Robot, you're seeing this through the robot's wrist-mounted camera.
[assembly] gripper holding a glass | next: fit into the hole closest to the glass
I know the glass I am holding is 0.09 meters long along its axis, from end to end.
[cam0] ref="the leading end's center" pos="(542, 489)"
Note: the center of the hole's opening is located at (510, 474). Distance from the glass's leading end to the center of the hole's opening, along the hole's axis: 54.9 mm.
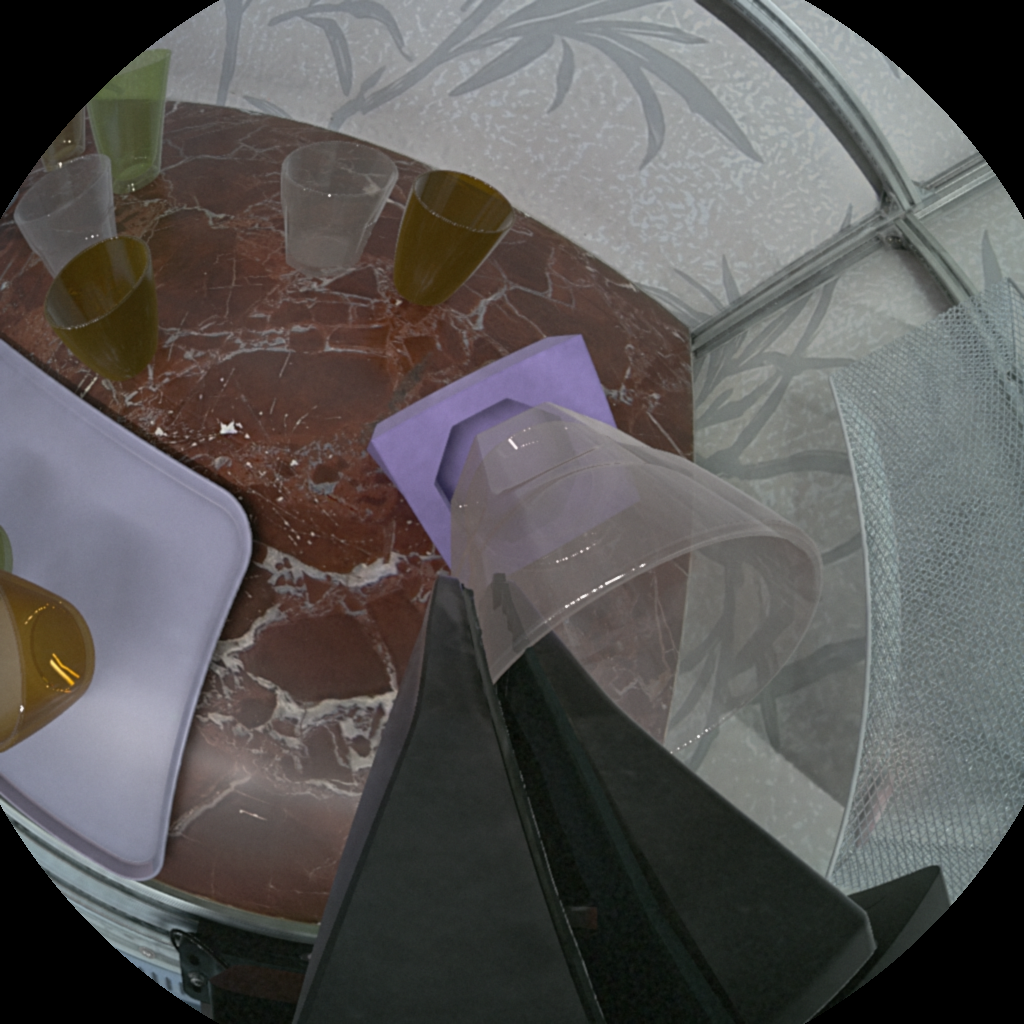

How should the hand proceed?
Tilt the glass's rear end 9 degrees toward the top of the picture, pivoting on its leading end. Shift the glass 2.6 mm to the right and 10.5 mm toward the bottom of the picture. Then guide it straight in.
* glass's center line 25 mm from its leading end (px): (565, 526)
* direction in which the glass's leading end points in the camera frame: [-0.23, -0.51, 0.83]
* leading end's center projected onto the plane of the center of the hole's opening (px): (505, 453)
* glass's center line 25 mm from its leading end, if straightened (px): (568, 514)
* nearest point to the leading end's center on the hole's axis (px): (548, 515)
